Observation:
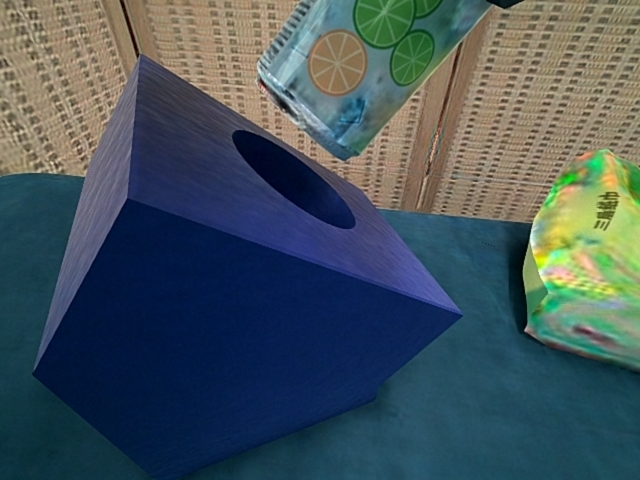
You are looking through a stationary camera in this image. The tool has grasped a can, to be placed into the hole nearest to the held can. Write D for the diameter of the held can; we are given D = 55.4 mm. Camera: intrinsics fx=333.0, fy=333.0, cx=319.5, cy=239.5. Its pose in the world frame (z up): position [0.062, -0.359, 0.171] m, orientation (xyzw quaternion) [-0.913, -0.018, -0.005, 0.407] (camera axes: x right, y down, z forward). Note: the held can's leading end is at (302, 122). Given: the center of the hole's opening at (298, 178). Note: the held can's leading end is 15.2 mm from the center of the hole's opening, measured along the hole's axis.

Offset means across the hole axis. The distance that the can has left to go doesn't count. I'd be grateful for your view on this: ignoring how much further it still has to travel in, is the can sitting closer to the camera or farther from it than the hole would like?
farther
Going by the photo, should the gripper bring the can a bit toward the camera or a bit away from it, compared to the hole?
A bit toward the camera, 20.7 mm.
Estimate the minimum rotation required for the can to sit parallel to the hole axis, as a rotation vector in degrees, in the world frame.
[1, -3, 0]
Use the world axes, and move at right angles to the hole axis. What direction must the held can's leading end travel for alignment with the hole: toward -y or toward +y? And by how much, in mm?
-y, 22.1 mm
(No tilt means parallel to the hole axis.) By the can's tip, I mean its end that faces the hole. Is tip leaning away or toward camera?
toward
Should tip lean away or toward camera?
away
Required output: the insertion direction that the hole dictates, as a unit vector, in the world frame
[-0.58, -0.24, -0.78]
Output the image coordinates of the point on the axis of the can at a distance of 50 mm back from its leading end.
(385, 17)
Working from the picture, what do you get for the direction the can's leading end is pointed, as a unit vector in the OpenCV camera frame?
[-0.65, 0.69, 0.31]
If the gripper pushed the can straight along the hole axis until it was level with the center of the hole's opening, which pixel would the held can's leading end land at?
(282, 151)
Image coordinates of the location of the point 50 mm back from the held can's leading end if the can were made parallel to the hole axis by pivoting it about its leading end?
(380, 11)
